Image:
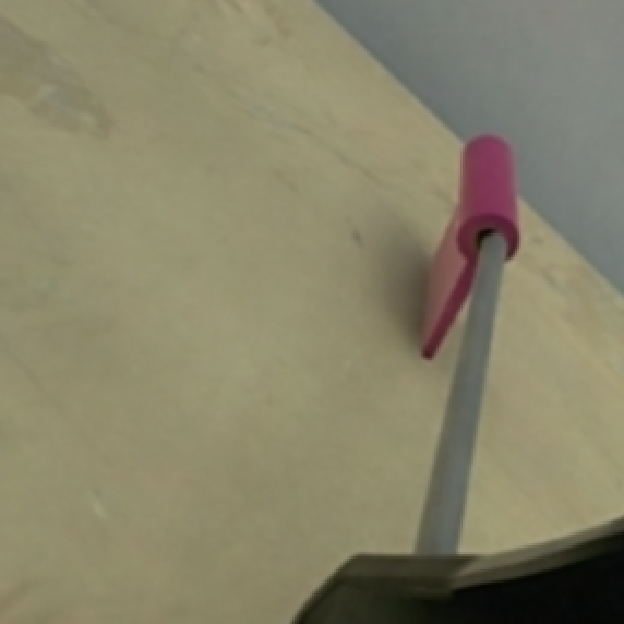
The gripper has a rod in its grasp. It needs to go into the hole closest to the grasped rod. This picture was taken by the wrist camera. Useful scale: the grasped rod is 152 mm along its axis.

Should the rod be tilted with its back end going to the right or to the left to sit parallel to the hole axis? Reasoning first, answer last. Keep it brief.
Leading end at (496, 235)
50 mm back along its center line: (477, 335)
If it were straight, that would be at (499, 354)
The difference has a component of 22.1 px to the left
At about 4.74 px/mm, that's 22.1 / 4.74 = 4.7 mm
Its back end leans asin(4.7 / 50) = 5° that way, so its leading end points to the right
Final answer: right
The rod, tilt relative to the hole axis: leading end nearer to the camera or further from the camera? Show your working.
Leading end at (496, 235)
50 mm back along its center line: (477, 335)
If it were straight, that would be at (499, 354)
The difference has a component of 18.3 px nearer to the camera
At about 3.79 px/mm, that's 18.3 / 3.79 = 4.8 mm
Its back end leans asin(4.8 / 50) = 6° that way, so its leading end points further from the camera
Final answer: further
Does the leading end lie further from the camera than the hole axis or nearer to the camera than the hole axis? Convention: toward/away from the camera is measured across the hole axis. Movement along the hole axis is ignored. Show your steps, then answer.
Leading end at (496, 235), hole at (488, 240)
Gap along the axis ≈ 2.4 mm
Pushed straight in, it lands at (496, 231)
Its miss has a component of 9.5 px nearer to the camera
Scale that way ≈ 3.2 px/mm
Offset = 9.5 / 3.2 = 3.0 mm
Final answer: nearer
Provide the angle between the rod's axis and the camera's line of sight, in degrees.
25°
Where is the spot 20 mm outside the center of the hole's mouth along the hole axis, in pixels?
(488, 281)
